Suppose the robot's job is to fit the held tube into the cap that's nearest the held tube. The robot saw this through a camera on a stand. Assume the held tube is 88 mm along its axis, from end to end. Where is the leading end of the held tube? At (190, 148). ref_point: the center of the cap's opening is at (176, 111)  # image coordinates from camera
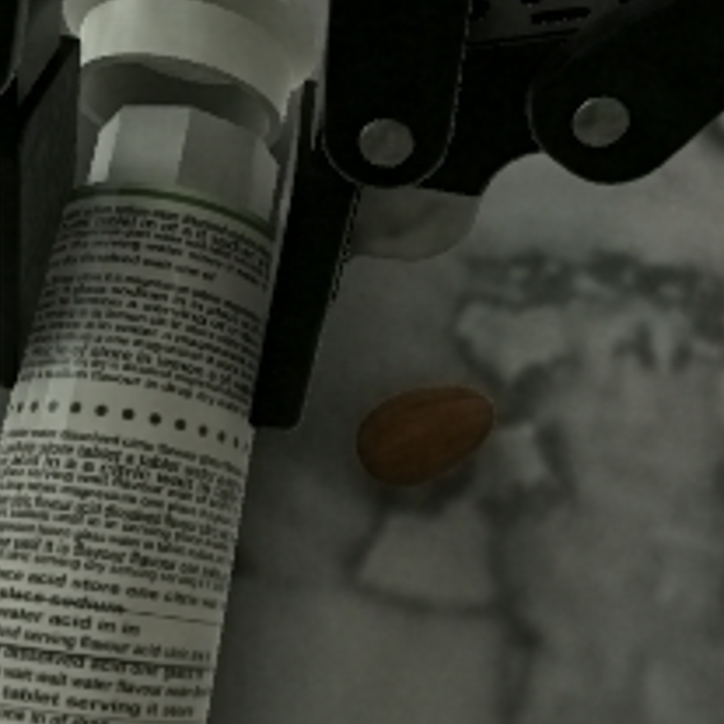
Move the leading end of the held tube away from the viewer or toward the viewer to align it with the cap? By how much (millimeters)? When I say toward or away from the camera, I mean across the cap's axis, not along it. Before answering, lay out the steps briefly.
Leading end at (190, 148), cap at (176, 111)
Gap along the axis ≈ 4.9 mm
Pushed straight in, it lands at (196, 116)
Its miss has a component of 0.6 px away from the viewer
Scale that way ≈ 3.31 px/mm
Offset = 0.6 / 3.31 = 0.2 mm
Final answer: 0.2 mm toward

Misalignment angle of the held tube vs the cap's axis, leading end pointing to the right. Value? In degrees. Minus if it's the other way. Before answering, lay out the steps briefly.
Leading end at (190, 148)
50 mm back along its center line: (110, 531)
If it were straight, that would be at (114, 533)
The difference has a component of 4.8 px to the left
At about 8.77 px/mm, that's 4.8 / 8.77 = 0.5 mm
Its tail end leans asin(0.5 / 50) = 1° that way, so its leading end points to the right
Final answer: 1

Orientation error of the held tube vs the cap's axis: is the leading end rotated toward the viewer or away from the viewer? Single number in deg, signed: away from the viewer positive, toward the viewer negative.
1

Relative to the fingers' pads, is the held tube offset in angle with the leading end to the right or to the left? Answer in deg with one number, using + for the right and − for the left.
-1

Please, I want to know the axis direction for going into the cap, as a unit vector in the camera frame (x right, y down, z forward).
[0.12, -0.93, 0.33]
